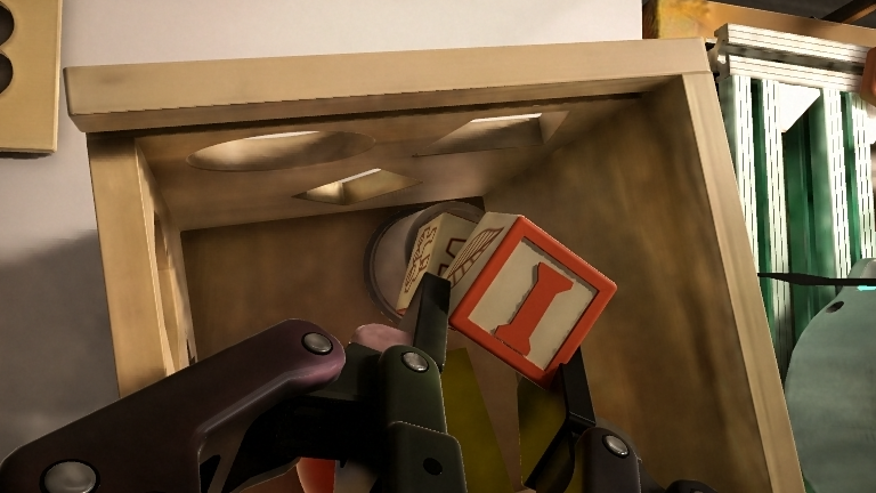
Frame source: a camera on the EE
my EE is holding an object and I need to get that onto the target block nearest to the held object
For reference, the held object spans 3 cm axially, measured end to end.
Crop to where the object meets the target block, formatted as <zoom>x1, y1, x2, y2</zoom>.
<zoom>390, 160, 650, 420</zoom>
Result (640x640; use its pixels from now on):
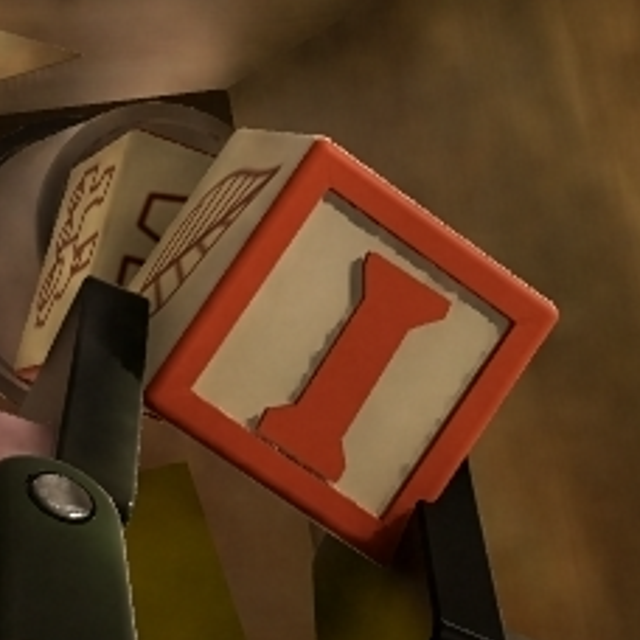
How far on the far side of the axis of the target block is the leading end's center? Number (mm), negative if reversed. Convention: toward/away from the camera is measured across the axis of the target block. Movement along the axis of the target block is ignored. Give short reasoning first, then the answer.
Leading end at x=268, y=312, target block at x=215, y=279
Gap along the axis ≈ 17.9 mm
Pushed straight on, it lands at x=213, y=325
Its miss has a component of 13.0 px to the near side
Scale that way ≈ 7.76 px/mm
Offset = 13.0 / 7.76 = 1.7 mm
Final answer: -1.7
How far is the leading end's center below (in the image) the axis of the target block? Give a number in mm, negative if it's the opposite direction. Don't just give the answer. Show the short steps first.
Leading end at x=268, y=312, target block at x=215, y=279
Gap along the axis ≈ 17.9 mm
Pushed straight on, it lands at x=213, y=325
Its miss has a component of 43.8 px toward the bottom of the picture
Scale that way ≈ 8.29 px/mm
Offset = 43.8 / 8.29 = 5.3 mm
Final answer: 5.3
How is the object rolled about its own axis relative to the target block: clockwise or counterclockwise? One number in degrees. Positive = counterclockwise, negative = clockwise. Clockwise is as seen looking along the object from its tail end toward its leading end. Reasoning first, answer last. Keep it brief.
Across its leading end, its midline runs from x=191, y=425 to x=344, y=201
Matched to the target block, that would run from x=223, y=440 to x=312, y=184
So it's rolled about 16° clockwise
Final answer: -16
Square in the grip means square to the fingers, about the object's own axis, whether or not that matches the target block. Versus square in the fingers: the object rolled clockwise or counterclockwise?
clockwise
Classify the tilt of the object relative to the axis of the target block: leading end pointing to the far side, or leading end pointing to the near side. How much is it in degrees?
9° to the far side
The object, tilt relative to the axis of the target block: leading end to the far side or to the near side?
far side
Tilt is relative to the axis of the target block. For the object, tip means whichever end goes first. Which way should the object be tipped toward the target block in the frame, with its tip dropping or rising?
dropping
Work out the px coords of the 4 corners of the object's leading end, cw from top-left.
x=237, y=123, x=448, y=276, x=298, y=497, x=81, y=350
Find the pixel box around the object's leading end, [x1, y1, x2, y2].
[81, 123, 448, 497]
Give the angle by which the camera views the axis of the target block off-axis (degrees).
21
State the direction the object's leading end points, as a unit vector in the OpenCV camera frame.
[-0.18, -0.08, 0.98]
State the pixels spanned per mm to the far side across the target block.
7.7
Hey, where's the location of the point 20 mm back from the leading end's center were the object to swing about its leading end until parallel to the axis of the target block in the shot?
x=342, y=296
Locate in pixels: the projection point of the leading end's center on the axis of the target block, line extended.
x=269, y=263
